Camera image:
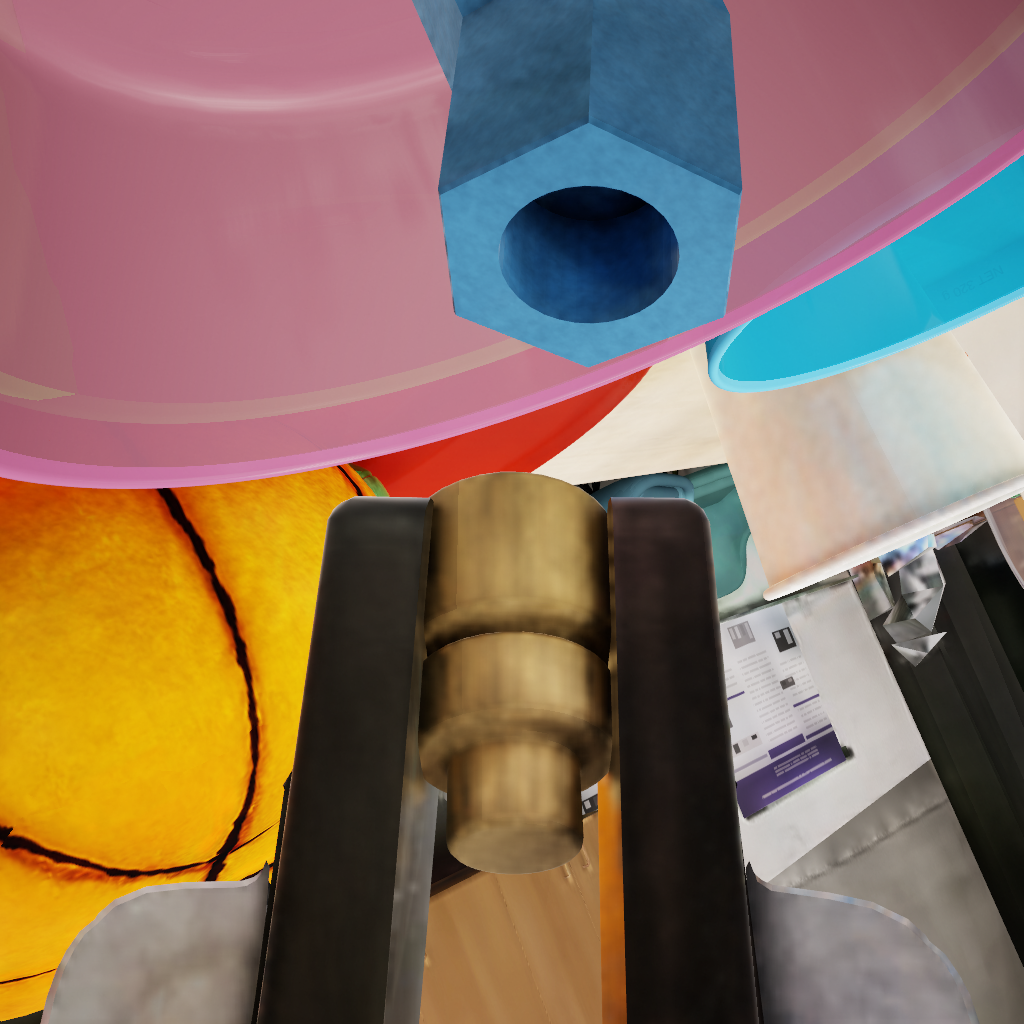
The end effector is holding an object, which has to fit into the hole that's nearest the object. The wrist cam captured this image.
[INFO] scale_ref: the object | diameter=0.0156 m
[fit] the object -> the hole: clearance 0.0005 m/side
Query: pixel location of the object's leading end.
(510, 536)

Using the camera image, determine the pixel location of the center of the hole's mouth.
(588, 259)

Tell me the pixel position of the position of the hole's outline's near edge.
(594, 186)

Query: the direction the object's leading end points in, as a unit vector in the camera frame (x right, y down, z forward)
[-0.01, -0.78, 0.62]

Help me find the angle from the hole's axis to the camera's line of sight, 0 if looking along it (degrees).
43.4°

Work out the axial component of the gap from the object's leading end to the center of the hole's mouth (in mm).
32.3 mm

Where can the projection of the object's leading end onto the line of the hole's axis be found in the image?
(577, 559)

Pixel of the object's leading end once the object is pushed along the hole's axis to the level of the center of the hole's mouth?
(533, 234)

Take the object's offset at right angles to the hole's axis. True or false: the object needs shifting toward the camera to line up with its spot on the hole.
False

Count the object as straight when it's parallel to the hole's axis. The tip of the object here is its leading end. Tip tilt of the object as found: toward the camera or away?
As found, the tip is tilted 4.2° away from the camera.

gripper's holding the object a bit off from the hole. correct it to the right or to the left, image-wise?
to the right

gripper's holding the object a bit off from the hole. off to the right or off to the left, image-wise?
to the left

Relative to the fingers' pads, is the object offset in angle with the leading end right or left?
left

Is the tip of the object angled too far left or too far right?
Too far left

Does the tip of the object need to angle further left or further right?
Further right
